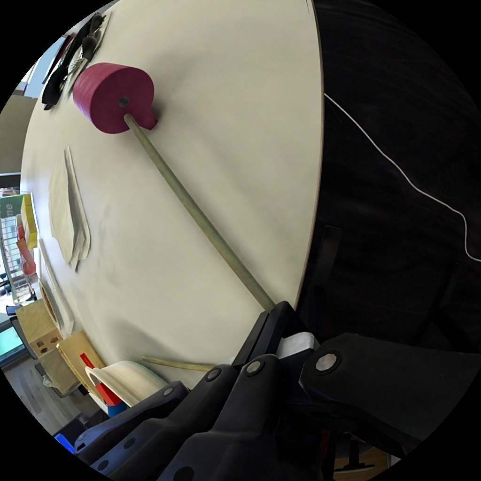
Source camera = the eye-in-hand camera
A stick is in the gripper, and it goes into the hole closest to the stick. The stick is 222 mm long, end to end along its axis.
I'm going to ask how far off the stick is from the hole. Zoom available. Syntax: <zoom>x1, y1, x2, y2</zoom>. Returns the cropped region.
<zoom>90, 60, 190, 160</zoom>
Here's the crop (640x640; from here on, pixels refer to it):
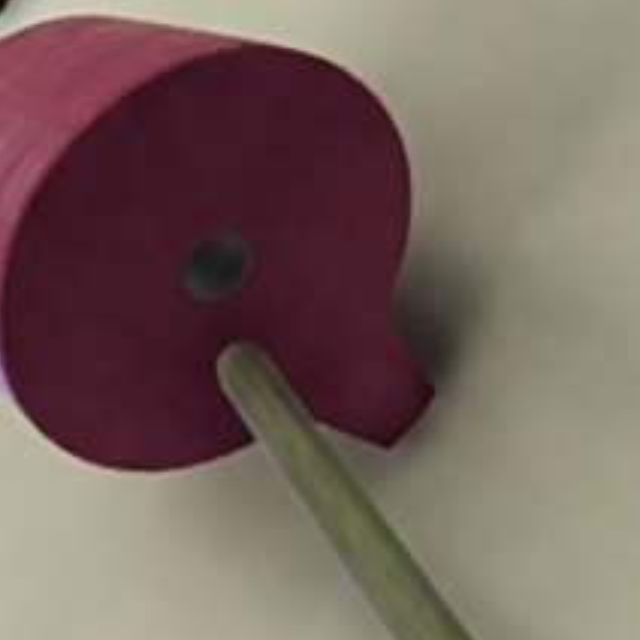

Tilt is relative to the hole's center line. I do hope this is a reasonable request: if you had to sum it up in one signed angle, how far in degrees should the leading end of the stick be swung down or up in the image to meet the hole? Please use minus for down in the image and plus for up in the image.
-12°

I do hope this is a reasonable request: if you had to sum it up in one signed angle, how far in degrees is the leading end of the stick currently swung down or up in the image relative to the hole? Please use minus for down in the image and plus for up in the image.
+12°

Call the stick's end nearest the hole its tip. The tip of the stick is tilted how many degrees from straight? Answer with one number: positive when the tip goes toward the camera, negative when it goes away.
+5°

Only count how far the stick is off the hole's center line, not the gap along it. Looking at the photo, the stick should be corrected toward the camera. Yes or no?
Yes

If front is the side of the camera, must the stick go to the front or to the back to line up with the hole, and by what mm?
To the front, 6.3 mm.
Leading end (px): (234,356)
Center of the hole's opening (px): (217,266)
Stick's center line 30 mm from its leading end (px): (366,547)
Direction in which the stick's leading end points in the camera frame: [-0.61, -0.79, -0.02]
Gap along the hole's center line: 2.4 mm
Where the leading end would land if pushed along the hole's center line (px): (223,349)
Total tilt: 13 degrees
